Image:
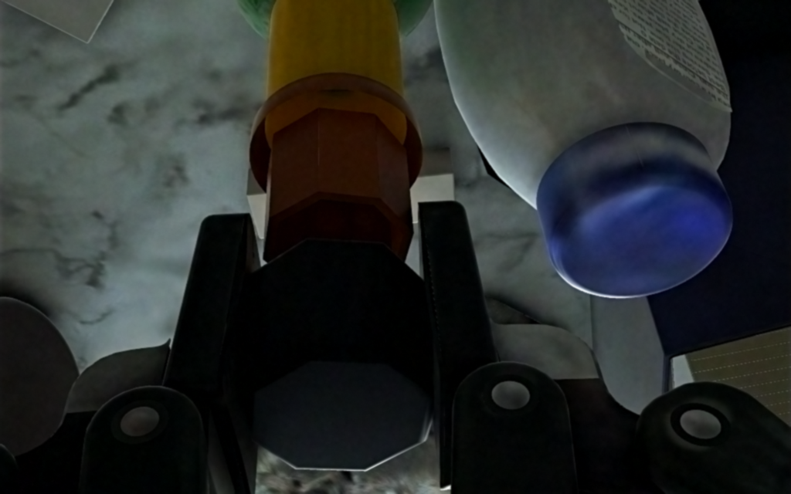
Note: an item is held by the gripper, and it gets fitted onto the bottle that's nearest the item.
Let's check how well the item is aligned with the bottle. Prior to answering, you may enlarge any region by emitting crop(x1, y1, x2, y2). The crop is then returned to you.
crop(180, 100, 520, 440)
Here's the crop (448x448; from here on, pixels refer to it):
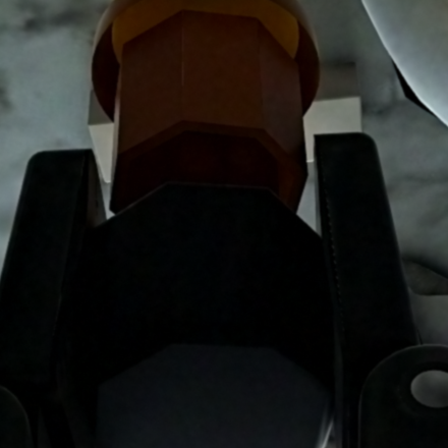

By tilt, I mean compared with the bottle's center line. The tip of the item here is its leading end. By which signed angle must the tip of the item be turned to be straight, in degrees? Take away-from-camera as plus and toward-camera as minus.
-4°

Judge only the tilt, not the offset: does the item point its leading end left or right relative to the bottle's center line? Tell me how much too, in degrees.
0 degrees

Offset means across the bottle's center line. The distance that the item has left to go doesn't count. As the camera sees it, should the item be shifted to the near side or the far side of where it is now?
the near side

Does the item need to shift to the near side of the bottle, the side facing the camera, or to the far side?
near
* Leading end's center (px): [206, 261]
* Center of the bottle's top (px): [207, 192]
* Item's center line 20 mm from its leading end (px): [209, 407]
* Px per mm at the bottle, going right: 9.3
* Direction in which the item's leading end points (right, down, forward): [-0.06, -0.67, 0.74]
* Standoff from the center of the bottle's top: 4.2 mm
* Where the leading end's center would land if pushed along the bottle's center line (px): [205, 233]
